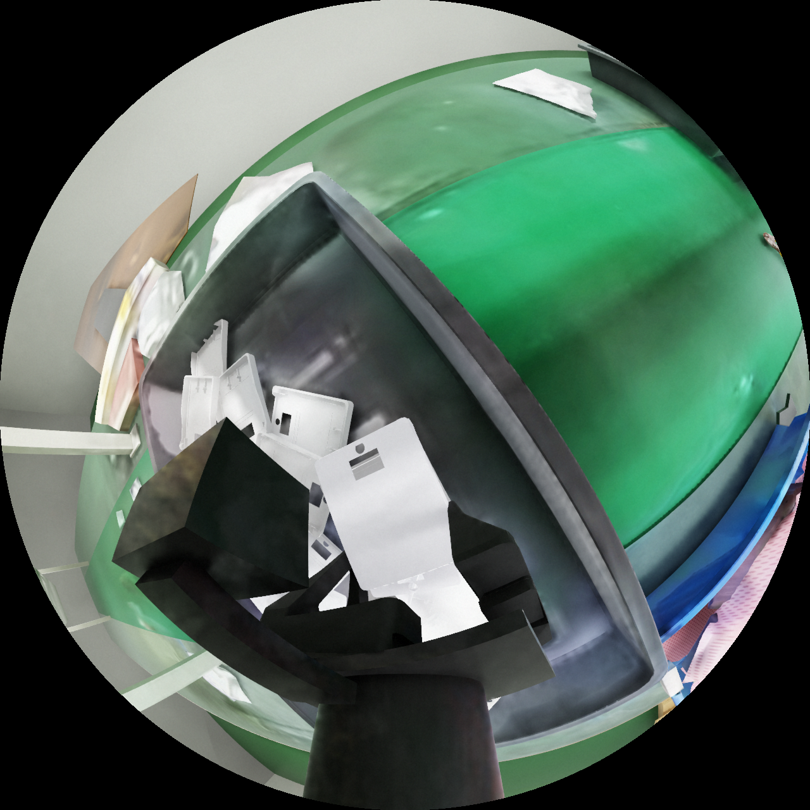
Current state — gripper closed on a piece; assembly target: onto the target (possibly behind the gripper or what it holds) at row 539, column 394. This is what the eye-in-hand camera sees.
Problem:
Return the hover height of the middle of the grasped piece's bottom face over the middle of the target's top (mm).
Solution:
13.4
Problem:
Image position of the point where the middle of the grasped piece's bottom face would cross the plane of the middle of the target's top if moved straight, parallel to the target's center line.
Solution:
(395, 501)
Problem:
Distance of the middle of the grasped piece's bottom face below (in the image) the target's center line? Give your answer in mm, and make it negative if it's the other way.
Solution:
-27.4
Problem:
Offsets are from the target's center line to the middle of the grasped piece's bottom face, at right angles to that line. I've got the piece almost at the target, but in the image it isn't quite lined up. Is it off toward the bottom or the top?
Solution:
top
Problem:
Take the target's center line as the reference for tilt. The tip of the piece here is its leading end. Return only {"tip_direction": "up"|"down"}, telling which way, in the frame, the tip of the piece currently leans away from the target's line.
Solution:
{"tip_direction": "down"}
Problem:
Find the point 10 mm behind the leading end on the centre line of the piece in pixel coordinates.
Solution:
(383, 507)
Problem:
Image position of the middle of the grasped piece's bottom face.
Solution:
(388, 506)
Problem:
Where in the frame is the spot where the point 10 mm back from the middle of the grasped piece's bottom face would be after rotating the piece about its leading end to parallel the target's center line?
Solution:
(382, 511)
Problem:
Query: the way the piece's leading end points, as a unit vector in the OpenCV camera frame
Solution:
[0.26, 0.28, 0.92]
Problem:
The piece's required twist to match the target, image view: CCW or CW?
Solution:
CW
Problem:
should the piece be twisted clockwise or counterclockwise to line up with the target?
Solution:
clockwise
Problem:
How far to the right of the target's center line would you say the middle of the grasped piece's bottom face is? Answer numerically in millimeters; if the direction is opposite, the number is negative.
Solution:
+1.0
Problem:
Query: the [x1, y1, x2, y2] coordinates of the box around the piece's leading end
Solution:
[320, 418, 471, 587]
